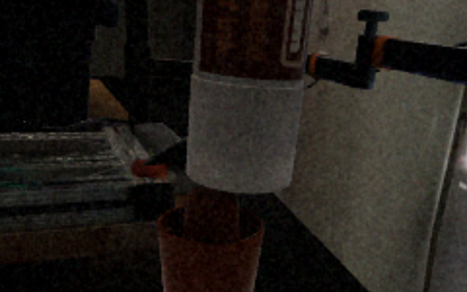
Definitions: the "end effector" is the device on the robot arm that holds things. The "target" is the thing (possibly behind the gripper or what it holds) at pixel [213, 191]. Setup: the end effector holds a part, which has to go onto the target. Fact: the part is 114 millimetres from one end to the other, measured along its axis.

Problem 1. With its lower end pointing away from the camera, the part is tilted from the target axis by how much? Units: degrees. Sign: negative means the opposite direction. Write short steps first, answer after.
If it were straight, the part would be seen about 73° from end-on
It's seen about 73° from end-on
Its top leans 73 - 73 = 0°
So: 0
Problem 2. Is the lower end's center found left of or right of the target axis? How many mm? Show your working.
Lower end at (238, 176), target at (213, 191)
Gap along the axis ≈ 2.7 mm
Pushed straight on, it lands at (237, 191)
Its miss has a component of 24.6 px right
Scale that way ≈ 5.81 px/mm
Offset = 24.6 / 5.81 = 4.2 mm
So: right, 4.2 mm
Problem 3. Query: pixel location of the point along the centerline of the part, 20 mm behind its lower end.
(250, 53)
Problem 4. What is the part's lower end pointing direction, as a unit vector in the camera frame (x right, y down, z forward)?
[-0.10, 0.92, 0.37]
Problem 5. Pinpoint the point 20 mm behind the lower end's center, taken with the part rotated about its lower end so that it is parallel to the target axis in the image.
(246, 53)
